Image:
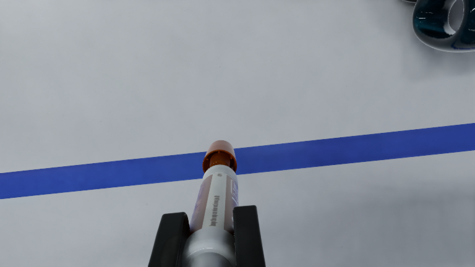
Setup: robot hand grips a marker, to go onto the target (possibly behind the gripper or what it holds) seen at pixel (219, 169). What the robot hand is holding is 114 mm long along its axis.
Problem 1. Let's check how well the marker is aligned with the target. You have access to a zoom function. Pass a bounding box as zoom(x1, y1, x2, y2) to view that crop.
zoom(180, 130, 280, 230)
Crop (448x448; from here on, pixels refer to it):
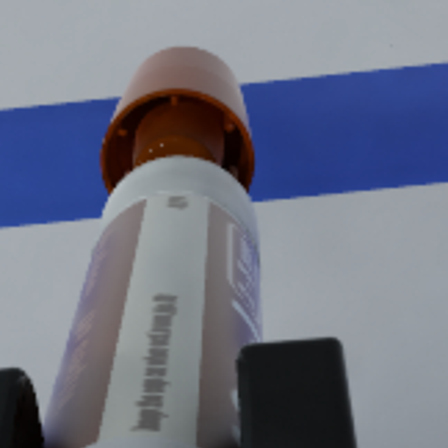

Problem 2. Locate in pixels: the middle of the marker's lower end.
[179, 232]

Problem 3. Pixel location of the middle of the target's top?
[175, 179]

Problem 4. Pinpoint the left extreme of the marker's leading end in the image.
[101, 223]

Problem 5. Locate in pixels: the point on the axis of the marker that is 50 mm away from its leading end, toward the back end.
[161, 392]

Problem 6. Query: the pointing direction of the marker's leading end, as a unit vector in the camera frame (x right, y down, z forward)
[-0.02, -0.14, 0.99]

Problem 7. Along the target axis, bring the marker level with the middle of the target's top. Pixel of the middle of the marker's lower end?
[182, 210]

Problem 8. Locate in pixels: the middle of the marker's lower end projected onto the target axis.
[172, 200]

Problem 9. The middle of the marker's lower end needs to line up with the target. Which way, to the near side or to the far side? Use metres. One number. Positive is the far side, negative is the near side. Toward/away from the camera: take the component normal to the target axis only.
-0.004

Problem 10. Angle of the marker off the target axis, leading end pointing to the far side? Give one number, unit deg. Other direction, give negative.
8

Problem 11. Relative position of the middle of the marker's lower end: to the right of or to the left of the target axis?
right

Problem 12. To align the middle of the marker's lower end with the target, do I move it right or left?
left

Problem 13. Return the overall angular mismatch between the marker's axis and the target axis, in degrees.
8 deg
